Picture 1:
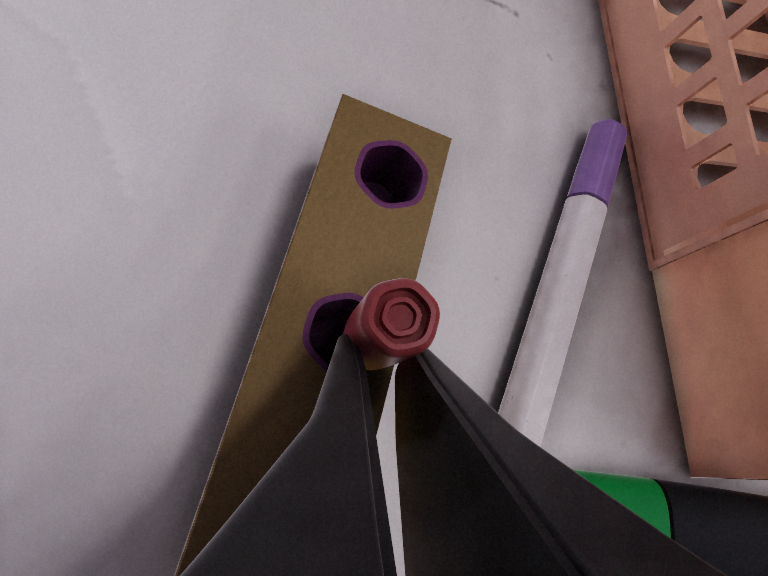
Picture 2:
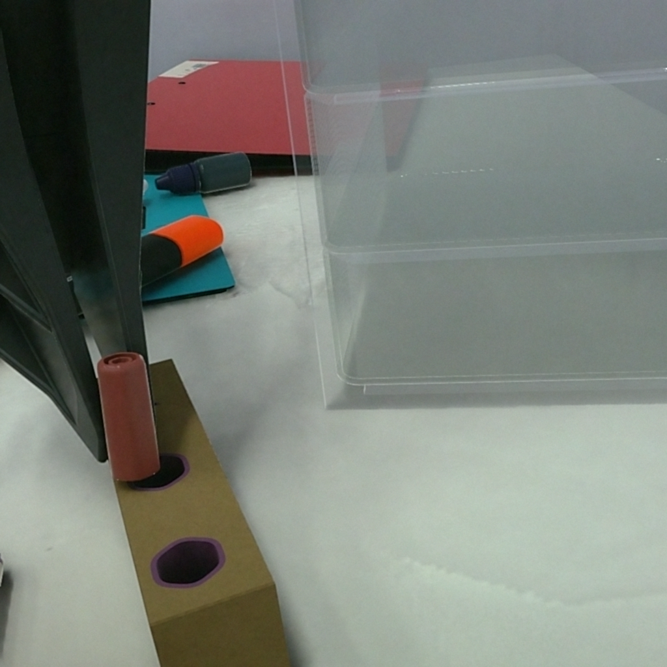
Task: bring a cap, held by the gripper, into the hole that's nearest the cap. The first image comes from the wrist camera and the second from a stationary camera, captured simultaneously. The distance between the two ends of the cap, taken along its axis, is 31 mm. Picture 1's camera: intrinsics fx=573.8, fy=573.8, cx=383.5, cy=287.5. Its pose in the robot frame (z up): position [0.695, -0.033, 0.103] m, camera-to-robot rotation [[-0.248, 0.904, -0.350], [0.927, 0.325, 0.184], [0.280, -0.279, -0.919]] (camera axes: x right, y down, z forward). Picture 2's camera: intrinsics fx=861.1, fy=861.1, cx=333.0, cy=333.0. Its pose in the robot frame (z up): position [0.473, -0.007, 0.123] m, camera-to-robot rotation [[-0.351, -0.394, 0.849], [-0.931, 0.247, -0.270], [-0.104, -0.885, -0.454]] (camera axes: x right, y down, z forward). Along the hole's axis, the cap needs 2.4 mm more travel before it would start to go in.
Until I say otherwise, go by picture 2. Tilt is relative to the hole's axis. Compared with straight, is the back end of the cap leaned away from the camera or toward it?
Away from the camera
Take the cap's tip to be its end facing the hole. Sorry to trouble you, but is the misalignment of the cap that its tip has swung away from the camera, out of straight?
No
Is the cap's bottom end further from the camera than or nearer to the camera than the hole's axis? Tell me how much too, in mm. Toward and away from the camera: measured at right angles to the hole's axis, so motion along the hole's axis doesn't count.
0 mm
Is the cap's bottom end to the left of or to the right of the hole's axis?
Left
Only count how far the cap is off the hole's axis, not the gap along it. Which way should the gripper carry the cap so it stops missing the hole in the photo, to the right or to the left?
It should carry it to the right.
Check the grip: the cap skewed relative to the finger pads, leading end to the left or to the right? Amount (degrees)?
1 degree left
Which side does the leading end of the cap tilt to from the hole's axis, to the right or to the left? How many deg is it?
5 degrees left
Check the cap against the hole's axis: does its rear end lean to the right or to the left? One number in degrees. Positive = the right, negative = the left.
5
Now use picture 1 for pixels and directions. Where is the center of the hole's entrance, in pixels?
[345, 333]
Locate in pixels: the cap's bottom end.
[374, 338]
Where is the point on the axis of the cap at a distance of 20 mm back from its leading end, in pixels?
[390, 325]
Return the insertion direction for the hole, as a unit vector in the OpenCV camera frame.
[-0.28, 0.28, 0.92]
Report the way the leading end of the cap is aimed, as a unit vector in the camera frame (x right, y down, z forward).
[-0.15, 0.19, 0.97]
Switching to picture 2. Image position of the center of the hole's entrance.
[157, 471]
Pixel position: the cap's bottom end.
[135, 470]
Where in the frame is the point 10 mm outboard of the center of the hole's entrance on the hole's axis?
[150, 439]
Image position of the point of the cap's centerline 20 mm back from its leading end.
[125, 398]
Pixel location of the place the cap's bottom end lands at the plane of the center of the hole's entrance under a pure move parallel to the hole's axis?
[137, 478]
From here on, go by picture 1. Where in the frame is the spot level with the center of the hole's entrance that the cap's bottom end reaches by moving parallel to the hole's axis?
[370, 340]
